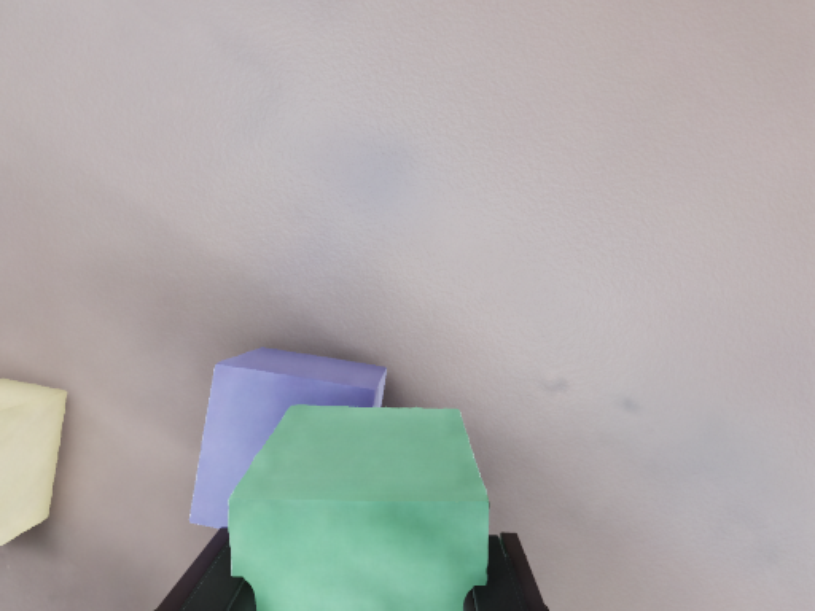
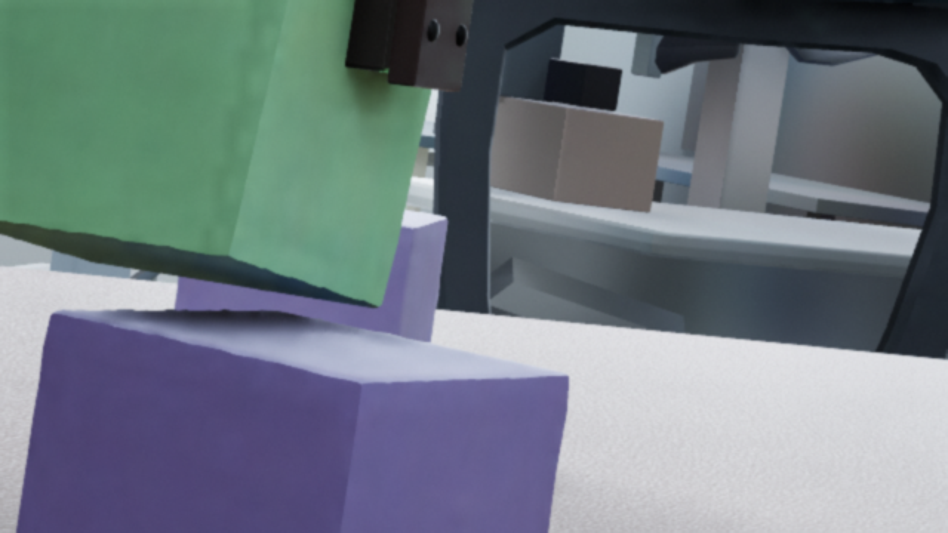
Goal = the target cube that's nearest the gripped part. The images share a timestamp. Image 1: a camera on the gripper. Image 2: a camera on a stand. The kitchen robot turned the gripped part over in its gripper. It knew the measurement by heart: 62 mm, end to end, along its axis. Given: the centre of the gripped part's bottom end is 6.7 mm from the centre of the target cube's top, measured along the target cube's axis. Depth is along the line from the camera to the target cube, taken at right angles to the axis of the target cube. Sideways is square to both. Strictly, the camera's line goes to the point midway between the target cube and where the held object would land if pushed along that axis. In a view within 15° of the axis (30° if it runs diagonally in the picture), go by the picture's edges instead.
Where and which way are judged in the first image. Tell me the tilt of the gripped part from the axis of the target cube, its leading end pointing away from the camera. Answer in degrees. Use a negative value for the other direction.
-7
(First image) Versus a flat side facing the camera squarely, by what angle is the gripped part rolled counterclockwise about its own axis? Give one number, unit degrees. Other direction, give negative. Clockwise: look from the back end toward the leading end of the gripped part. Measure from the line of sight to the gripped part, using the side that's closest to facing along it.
6
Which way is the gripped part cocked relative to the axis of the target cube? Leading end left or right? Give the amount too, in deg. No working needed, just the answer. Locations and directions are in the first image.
5° left
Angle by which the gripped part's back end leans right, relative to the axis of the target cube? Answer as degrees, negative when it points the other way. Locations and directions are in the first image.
5
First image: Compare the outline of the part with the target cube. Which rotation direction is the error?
Counterclockwise
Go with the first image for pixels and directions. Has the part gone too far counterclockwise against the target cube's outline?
Yes
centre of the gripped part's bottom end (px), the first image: (374, 486)
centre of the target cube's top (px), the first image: (281, 457)
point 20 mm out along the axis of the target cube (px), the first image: (266, 476)
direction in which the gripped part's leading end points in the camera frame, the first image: [0.00, -0.18, 0.98]
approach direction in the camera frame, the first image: [0.02, -0.03, 1.00]
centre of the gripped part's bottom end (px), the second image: (154, 262)
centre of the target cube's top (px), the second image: (315, 340)
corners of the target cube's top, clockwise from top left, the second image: (44, 306), (275, 309), (574, 373), (362, 377)
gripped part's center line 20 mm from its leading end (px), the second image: (178, 141)
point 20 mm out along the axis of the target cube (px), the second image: (333, 213)
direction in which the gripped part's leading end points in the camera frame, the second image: [-0.19, 0.98, -0.08]
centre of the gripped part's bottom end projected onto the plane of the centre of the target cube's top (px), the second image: (148, 303)
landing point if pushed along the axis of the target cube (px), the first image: (376, 479)
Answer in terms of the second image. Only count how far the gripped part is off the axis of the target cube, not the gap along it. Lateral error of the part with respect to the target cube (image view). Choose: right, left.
Left
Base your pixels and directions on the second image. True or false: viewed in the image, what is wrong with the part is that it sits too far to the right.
False
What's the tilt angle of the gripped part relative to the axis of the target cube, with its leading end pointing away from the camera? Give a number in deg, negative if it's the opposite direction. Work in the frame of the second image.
-8
